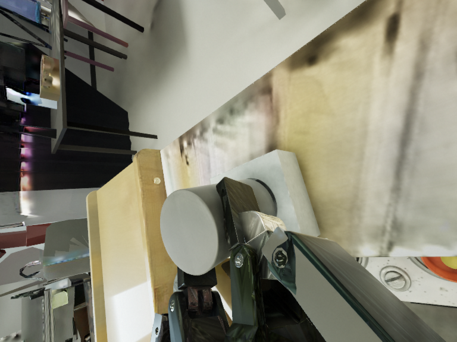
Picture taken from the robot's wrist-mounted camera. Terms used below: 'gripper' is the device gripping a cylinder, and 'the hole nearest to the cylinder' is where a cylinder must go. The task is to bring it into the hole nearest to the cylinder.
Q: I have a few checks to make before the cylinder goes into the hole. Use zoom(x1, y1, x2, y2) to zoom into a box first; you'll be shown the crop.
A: zoom(160, 110, 350, 300)
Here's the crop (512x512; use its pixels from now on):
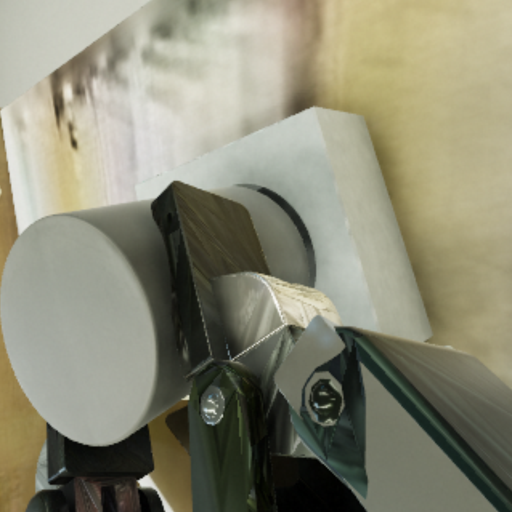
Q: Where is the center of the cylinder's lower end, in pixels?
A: (237, 262)
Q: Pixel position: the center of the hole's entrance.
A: (246, 260)
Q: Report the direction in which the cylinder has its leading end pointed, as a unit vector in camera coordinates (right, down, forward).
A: [0.59, -0.05, 0.80]
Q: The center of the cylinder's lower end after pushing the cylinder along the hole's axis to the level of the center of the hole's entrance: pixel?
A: (245, 260)
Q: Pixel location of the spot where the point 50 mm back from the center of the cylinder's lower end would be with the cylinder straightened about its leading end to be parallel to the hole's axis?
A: (94, 292)
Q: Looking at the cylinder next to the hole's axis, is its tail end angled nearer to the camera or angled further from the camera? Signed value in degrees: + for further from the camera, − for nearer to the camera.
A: -4
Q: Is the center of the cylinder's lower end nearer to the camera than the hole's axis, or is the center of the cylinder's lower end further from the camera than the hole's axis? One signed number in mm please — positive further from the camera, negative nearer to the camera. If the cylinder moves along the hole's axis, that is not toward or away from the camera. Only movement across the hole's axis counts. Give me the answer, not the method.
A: +0.4
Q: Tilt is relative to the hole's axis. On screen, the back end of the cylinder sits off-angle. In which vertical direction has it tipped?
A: Down
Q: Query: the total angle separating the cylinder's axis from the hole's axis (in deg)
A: 7°
